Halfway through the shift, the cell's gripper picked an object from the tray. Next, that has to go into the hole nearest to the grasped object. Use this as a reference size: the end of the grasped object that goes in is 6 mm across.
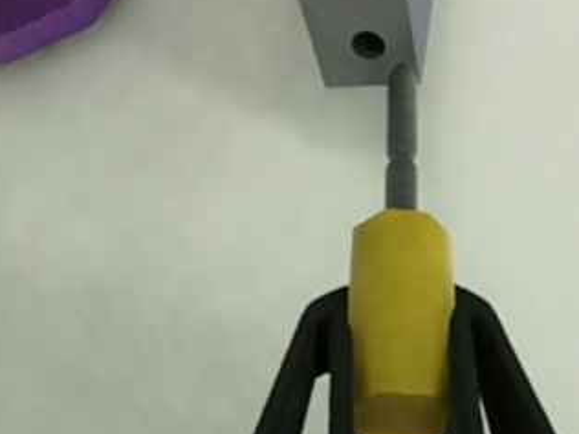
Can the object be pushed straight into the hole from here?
Not yet. Swing the object's back end 4.8° left and 10.5° farther from the camera, pivoting on its leading end. Move the object 7.7 mm left and 1.6 mm closer to the camera. Then push it straight in.
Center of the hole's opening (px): (368, 45)
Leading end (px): (402, 69)
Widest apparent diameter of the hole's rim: 34 px
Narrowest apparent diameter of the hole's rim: 27 px
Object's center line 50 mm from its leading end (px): (400, 255)
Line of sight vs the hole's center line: 44.2°
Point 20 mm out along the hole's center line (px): (354, 124)
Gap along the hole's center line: 2.9 mm
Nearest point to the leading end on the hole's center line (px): (366, 56)
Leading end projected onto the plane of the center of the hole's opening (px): (404, 58)
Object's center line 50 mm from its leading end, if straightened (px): (369, 282)
